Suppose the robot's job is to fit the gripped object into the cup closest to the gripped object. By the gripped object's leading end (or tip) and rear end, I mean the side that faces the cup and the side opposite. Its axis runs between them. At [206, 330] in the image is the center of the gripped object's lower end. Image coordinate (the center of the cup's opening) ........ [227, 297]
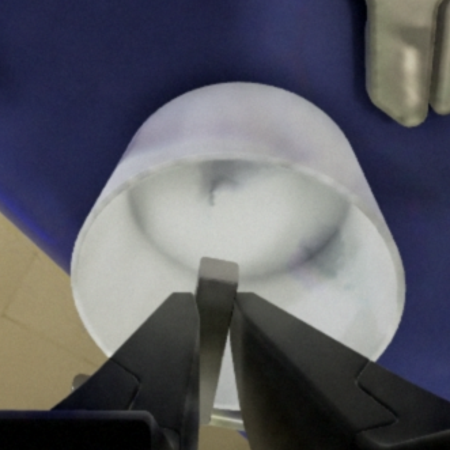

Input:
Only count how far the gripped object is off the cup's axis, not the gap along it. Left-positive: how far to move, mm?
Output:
-3.5 mm

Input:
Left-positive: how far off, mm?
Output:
3.5 mm

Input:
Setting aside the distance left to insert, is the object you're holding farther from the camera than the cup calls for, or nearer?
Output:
Farther

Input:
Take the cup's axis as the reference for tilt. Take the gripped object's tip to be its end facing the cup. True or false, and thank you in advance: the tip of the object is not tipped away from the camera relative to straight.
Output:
False

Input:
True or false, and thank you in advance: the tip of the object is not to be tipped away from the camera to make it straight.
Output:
True

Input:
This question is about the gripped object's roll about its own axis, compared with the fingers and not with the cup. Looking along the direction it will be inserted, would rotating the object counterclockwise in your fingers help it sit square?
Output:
Yes

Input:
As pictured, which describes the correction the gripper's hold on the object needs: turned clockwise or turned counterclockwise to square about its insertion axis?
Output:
It needs to be turned counterclockwise.

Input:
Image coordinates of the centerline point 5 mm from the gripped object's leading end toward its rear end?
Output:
[204, 347]

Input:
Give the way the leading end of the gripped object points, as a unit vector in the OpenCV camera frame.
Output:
[0.19, -0.35, 0.92]

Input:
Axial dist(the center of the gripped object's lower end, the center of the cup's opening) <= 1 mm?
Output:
No

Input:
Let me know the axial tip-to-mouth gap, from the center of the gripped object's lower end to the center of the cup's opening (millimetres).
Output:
8.8 mm

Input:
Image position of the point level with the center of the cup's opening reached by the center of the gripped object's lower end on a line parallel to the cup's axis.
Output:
[209, 299]
